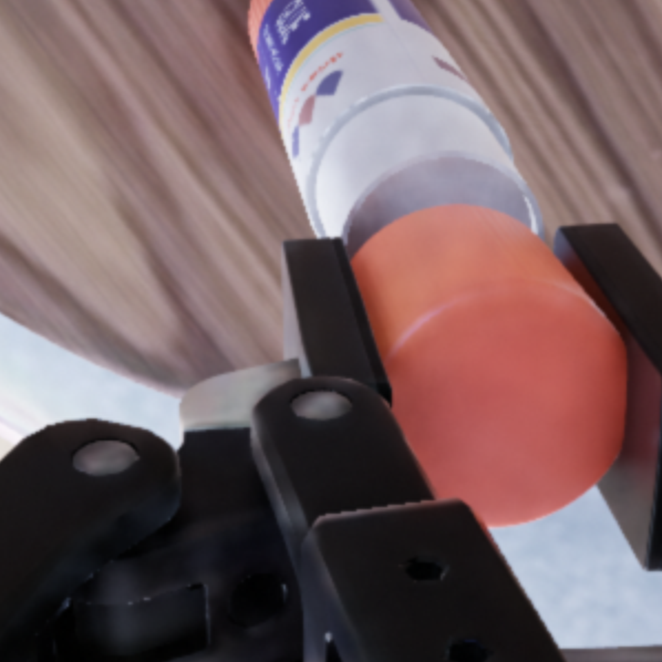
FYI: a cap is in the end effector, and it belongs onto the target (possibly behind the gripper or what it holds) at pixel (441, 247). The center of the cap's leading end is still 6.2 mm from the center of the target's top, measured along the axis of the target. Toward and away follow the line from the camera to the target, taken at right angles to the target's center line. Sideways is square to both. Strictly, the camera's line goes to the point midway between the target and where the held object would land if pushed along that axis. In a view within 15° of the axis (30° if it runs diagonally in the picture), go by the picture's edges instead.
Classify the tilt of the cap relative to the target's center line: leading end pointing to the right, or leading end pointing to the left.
Left
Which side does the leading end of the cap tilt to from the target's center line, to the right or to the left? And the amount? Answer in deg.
2° left
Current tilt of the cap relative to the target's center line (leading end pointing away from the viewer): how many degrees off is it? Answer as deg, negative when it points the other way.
5
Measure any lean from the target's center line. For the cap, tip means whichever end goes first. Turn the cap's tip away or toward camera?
toward
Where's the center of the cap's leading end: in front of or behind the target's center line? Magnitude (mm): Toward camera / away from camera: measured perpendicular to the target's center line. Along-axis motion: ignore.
5.2 mm behind
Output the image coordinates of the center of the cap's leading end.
x=448, y=317
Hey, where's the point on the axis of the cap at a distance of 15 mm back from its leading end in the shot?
x=479, y=369
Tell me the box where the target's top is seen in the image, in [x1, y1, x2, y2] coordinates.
[338, 150, 544, 339]
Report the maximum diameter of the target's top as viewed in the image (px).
211
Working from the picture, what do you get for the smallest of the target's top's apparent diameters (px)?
183
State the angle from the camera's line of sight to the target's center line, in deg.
27
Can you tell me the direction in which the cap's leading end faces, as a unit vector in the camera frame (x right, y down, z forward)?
[-0.05, -0.35, 0.93]
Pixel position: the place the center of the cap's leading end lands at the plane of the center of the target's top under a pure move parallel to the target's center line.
x=437, y=294
